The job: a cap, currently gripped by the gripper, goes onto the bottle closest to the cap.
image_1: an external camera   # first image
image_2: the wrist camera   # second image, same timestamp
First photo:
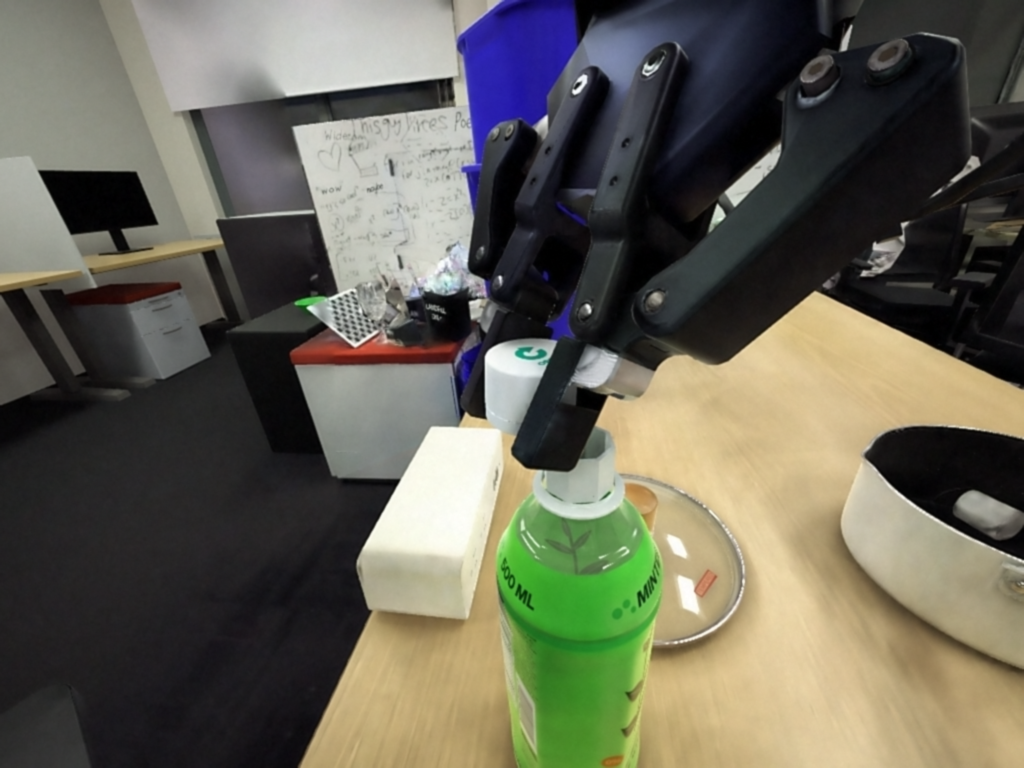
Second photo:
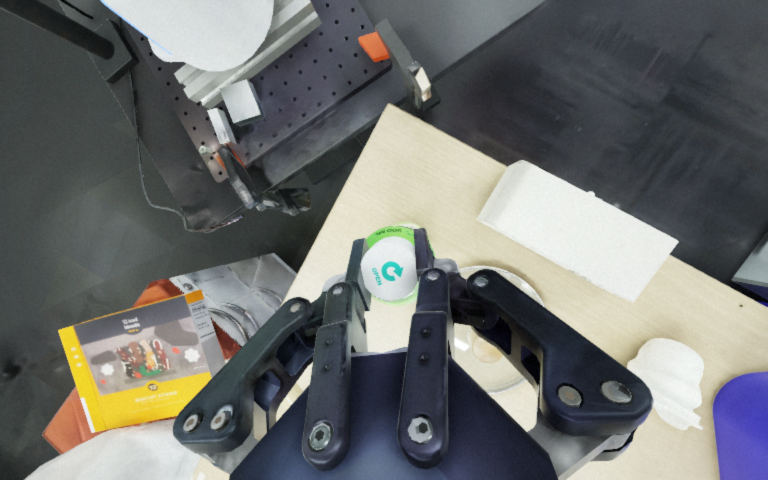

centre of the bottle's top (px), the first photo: (578, 440)
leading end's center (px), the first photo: (531, 413)
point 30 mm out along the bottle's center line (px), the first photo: (579, 359)
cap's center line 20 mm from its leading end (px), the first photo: (533, 355)
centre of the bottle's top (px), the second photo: (387, 282)
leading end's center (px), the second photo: (393, 262)
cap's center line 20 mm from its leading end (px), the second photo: (389, 271)
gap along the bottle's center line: 12.1 mm
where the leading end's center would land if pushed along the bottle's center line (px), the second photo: (395, 259)
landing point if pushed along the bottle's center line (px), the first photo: (533, 443)
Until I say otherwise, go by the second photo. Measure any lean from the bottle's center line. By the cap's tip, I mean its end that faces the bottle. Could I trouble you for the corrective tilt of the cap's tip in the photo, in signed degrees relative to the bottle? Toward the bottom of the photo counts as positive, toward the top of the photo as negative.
+3°
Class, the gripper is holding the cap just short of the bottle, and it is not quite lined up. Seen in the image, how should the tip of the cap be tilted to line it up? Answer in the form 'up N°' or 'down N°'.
down 3°
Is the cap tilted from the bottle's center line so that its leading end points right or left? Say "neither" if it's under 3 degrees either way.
neither
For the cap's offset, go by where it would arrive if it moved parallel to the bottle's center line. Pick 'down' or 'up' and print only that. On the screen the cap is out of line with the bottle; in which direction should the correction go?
down
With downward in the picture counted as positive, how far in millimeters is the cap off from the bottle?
-14.5 mm
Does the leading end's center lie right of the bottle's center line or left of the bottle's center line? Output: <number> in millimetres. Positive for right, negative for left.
5.1
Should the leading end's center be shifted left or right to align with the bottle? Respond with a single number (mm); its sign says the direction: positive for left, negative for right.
5.1
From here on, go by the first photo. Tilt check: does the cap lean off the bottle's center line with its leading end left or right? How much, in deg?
left, 3 degrees
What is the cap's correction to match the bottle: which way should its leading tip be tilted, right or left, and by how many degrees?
Right, 3 degrees
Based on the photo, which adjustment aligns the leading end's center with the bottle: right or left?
right
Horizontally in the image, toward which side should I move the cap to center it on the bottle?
The right.
